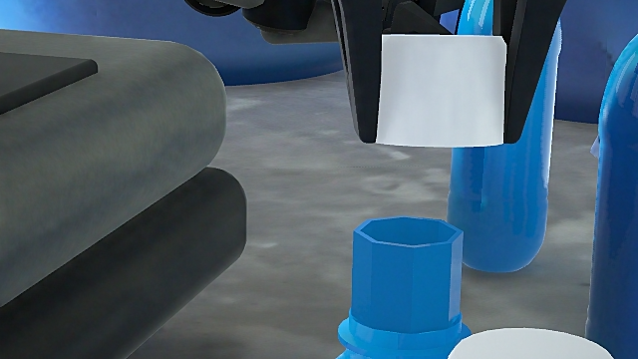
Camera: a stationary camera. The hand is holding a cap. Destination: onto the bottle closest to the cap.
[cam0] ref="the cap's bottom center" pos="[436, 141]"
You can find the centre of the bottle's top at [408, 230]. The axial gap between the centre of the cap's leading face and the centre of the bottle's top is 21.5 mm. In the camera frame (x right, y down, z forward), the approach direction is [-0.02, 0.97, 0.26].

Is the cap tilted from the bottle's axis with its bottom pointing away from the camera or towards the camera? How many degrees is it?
Towards, 9 deg
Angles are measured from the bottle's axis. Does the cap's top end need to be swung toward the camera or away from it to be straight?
The top end needs to be swung toward the camera.
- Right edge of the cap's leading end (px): [504, 142]
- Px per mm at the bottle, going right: 4.3
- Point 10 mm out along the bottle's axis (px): [409, 189]
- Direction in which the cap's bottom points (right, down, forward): [-0.01, 0.99, 0.11]
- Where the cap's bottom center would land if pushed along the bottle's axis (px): [432, 231]
